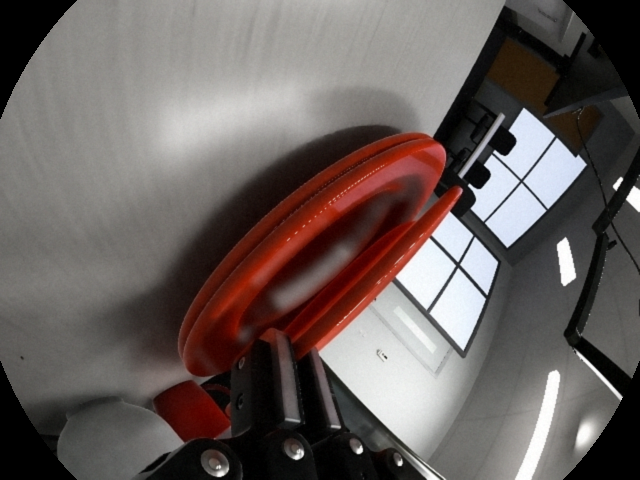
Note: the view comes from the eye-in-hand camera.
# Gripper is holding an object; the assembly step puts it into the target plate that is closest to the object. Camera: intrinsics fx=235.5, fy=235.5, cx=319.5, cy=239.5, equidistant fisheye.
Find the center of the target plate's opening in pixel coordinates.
(336, 281)
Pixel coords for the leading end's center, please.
(340, 297)
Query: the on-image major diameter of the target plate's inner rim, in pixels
323 px
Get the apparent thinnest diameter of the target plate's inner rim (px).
70 px
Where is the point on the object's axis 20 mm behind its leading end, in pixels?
(356, 313)
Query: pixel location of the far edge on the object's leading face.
(346, 302)
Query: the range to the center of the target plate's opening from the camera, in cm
19.6 cm
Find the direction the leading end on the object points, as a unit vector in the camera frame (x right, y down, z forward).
[-0.67, -0.65, 0.34]
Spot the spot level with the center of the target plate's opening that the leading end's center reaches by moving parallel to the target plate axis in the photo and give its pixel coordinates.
(332, 288)
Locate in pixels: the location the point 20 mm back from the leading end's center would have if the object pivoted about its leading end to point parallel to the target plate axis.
(355, 314)
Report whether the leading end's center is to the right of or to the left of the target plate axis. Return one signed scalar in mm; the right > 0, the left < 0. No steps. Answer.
-6.2
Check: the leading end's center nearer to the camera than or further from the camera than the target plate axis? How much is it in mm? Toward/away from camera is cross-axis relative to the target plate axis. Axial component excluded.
Unclear from this view: probably between 5.0 mm further and 29.0 mm further. I'd look again from closer, or from another side.
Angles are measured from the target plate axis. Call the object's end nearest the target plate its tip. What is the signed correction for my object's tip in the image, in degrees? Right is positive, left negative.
3°
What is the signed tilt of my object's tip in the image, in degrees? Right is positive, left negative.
-3°
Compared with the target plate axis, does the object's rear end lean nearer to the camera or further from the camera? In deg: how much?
nearer, 2 deg
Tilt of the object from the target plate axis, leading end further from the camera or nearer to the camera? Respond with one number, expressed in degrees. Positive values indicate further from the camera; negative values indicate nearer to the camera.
2
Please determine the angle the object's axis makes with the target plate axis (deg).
3 deg
